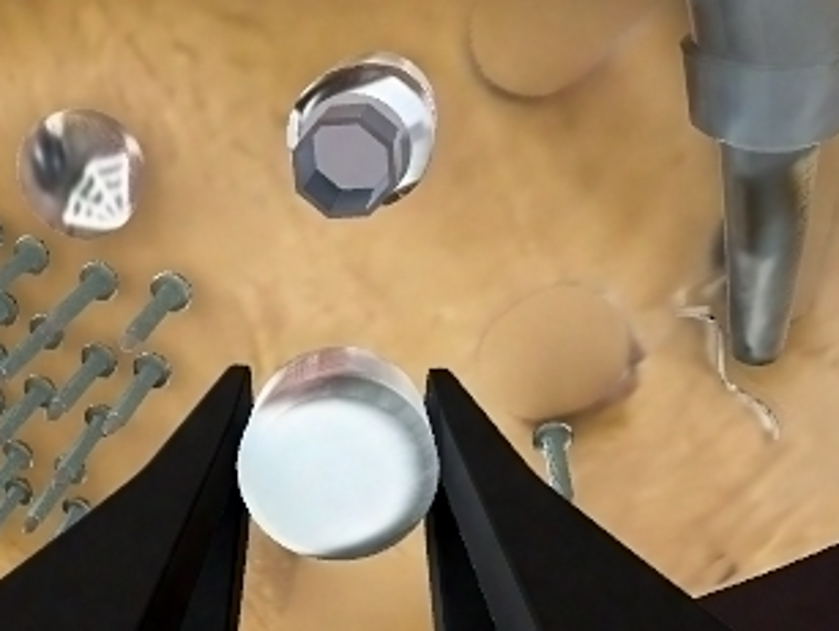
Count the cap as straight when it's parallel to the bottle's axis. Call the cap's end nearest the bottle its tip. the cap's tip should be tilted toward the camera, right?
yes

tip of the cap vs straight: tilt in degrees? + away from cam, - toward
+20°

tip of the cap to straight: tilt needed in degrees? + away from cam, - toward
-20°

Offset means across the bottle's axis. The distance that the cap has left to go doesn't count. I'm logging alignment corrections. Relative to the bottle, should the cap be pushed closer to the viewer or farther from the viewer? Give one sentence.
It should be pushed closer to the viewer.

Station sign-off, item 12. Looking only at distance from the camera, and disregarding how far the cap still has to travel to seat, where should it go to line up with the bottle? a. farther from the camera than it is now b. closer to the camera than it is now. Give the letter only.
b

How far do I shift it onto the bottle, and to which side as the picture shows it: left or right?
14 mm to the left

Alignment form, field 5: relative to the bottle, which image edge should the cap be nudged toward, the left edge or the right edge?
Left edge
